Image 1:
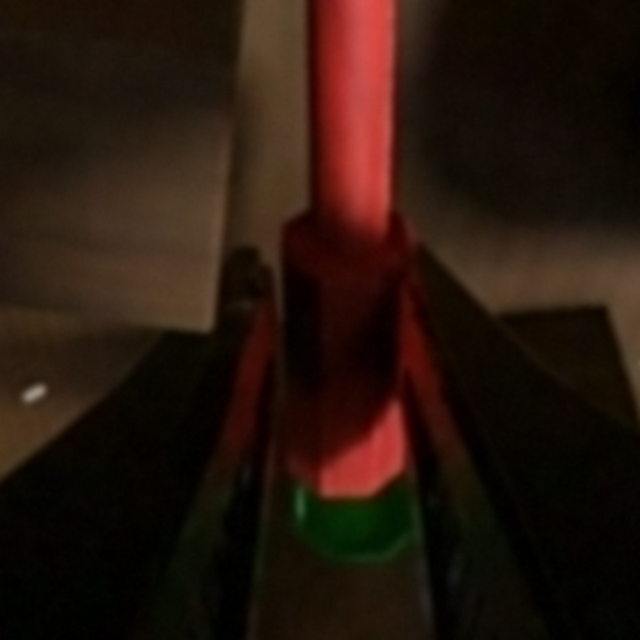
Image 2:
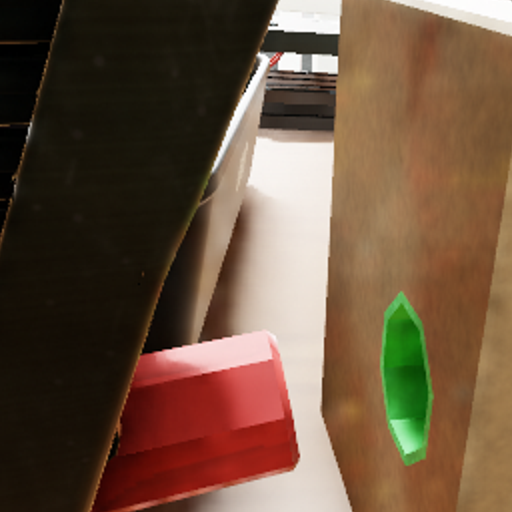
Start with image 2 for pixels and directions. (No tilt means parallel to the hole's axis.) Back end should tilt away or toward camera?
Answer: toward
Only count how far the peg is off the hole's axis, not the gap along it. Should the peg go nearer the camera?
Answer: No
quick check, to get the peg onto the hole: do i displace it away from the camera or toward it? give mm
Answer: away from the camera, 2 mm
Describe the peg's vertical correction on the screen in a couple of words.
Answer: Move it up
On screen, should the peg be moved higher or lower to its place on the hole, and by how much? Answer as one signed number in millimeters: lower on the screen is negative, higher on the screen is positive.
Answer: +1 mm
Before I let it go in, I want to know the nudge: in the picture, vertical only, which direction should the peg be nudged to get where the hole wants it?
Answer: Up
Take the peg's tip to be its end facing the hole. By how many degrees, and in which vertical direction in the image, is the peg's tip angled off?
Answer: 8° up
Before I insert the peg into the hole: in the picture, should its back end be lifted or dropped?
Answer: Lifted
